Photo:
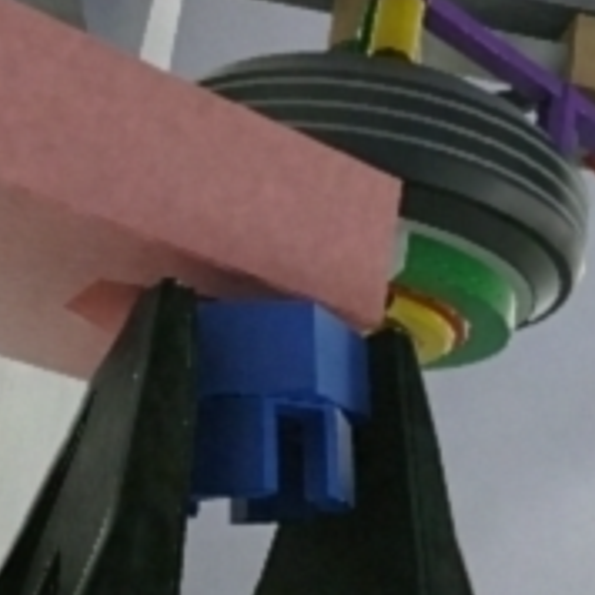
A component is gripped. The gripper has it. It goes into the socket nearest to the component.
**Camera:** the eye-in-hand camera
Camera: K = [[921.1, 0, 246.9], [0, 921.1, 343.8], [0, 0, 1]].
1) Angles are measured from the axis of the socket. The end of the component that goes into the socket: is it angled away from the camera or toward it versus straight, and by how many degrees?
Away from the camera, 2°
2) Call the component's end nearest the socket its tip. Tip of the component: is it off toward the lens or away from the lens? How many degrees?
Away from the lens, 2°
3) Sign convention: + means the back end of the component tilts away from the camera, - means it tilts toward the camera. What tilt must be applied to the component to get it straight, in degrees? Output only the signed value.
+2
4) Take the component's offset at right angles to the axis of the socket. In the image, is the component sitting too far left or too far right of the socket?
Right
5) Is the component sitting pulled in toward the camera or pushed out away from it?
Pulled in toward the camera, 21 mm.
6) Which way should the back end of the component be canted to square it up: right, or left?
It should be canted left.
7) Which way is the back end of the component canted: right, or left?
It's canted right.
